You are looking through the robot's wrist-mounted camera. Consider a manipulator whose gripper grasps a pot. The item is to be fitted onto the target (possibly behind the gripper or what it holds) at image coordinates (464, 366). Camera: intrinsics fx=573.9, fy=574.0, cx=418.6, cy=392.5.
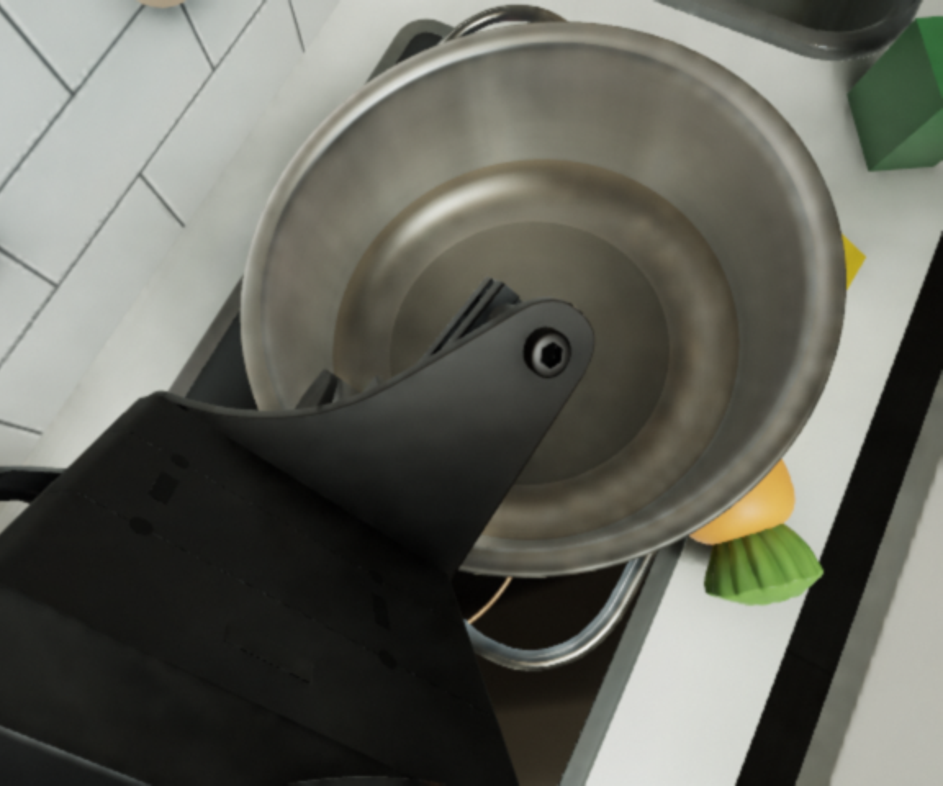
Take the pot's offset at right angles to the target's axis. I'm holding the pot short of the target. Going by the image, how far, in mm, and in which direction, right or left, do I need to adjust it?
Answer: 17.0 mm, left

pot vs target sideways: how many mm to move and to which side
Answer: 17.0 mm, left

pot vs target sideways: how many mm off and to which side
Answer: 17.0 mm, right

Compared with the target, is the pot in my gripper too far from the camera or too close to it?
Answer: It's too close to the camera.

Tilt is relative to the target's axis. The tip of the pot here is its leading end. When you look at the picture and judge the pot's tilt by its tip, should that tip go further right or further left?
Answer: The tip should go further left.

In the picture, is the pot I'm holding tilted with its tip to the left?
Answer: No

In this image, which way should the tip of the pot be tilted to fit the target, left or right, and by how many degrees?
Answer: Left, 9.9 degrees

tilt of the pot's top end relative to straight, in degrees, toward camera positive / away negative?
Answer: +2.7°

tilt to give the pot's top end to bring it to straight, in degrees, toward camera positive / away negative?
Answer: -2.7°
